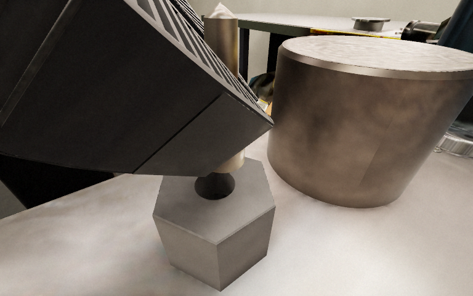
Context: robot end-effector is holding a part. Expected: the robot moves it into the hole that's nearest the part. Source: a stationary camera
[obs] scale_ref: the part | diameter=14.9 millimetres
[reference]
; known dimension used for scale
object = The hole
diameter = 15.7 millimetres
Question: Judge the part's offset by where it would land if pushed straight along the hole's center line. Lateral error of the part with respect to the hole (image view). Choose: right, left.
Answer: Right
